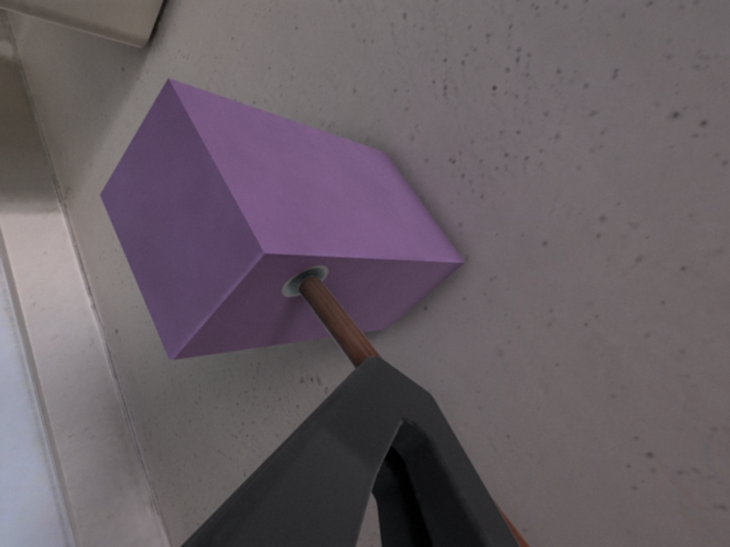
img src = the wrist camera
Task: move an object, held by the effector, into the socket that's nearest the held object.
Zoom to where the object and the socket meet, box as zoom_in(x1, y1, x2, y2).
zoom_in(260, 230, 370, 340)
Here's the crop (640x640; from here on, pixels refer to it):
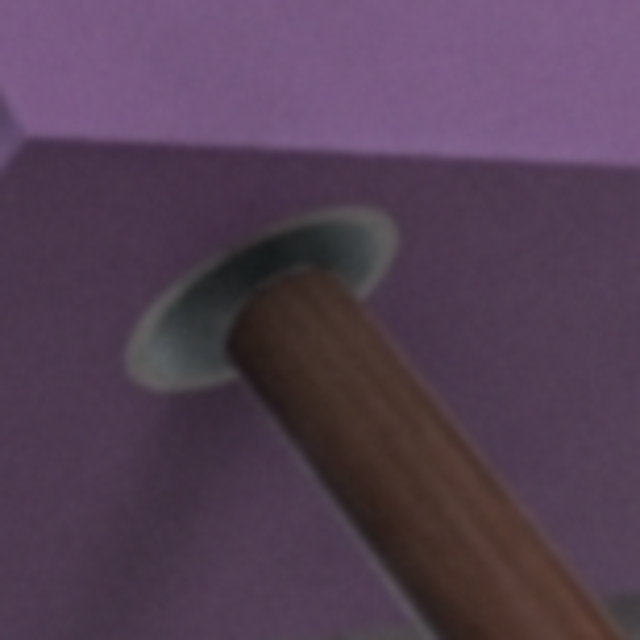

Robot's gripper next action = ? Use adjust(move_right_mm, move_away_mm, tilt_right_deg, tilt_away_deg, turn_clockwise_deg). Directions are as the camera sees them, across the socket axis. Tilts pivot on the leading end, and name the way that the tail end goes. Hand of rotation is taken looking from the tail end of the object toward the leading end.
adjust(-0.2, 0.8, -7, -2, 0)

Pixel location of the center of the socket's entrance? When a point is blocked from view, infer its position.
x=263, y=300

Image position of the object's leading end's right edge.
x=328, y=259

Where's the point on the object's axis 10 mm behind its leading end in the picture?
x=442, y=528

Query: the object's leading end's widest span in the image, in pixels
143

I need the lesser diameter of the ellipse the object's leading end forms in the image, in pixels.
53

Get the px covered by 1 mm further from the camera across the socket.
12.0

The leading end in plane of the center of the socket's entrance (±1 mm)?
Yes

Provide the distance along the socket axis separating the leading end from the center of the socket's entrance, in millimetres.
0.5

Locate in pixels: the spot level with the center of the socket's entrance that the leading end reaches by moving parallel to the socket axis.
x=263, y=289
